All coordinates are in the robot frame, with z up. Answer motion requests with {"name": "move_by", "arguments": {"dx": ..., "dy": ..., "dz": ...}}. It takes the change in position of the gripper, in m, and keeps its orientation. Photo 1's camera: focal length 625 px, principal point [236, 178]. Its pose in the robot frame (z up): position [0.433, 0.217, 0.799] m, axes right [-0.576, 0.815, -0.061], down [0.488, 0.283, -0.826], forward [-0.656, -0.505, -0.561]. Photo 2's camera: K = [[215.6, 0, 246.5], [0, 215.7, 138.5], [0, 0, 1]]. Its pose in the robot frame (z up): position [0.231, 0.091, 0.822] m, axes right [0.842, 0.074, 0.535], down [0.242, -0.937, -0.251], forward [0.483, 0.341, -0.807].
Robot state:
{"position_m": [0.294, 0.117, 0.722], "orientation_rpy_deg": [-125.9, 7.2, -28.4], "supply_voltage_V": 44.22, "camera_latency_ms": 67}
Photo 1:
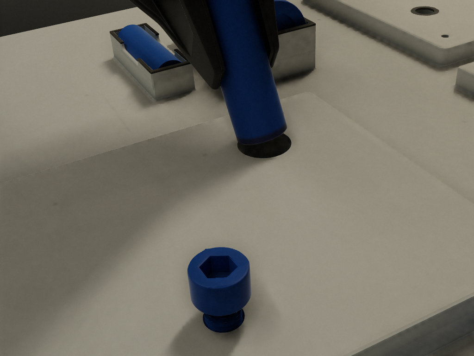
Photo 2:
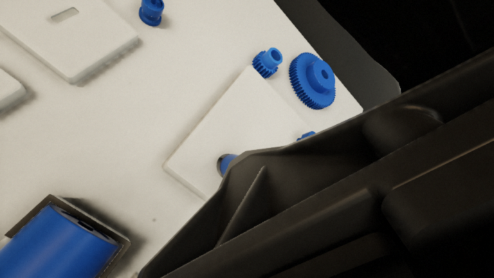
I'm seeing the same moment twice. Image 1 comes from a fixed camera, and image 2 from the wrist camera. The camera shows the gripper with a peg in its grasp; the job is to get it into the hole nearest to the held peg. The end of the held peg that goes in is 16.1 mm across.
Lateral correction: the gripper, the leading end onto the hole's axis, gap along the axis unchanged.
{"name": "move_by", "arguments": {"dx": 0.000, "dy": 0.000, "dz": 0.000}}
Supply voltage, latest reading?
44.22 V
